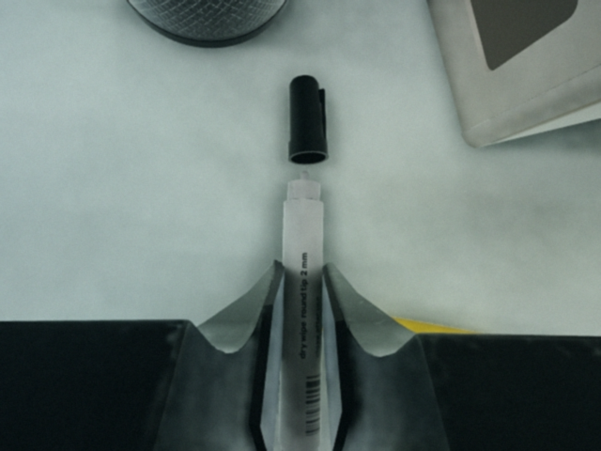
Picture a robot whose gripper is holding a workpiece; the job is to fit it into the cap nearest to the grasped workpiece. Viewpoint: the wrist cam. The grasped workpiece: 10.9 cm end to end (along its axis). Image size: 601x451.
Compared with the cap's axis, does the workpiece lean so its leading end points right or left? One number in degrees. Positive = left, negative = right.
-4
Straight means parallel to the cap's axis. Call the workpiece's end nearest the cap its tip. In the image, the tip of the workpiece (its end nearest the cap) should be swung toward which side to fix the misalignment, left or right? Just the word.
left
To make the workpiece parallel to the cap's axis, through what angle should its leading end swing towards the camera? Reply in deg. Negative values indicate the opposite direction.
1
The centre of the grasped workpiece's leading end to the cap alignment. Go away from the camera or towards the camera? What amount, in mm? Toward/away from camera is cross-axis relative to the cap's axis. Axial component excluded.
Towards, 0.1 mm
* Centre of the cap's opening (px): (308, 158)
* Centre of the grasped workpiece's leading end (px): (304, 171)
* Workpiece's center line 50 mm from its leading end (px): (302, 298)
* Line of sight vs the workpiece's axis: 73°
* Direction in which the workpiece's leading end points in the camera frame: [0.02, -0.99, 0.16]
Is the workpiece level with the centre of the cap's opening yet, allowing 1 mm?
No
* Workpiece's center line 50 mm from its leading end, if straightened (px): (312, 298)
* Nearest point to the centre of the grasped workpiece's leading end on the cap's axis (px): (309, 170)
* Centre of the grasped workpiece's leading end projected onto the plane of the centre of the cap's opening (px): (304, 158)
